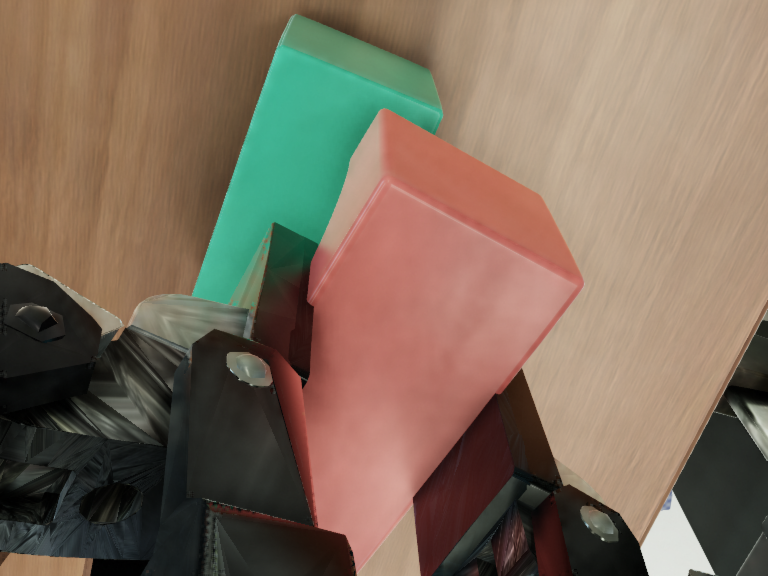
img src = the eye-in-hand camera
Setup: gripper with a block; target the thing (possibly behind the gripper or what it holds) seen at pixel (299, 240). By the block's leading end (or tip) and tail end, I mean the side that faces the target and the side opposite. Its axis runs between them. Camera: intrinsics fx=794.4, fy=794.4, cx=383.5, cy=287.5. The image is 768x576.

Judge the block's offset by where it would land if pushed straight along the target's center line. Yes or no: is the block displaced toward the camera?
No
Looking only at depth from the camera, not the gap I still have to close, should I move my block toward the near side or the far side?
Toward the near side.
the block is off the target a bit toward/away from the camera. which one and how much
away, 5.7 mm
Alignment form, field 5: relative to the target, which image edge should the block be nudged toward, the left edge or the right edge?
Left edge
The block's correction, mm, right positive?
-11.9 mm
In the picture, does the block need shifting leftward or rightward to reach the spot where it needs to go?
It needs shifting leftward.
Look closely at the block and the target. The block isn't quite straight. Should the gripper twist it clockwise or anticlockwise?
anticlockwise
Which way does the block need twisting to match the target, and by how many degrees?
Counterclockwise, 8°
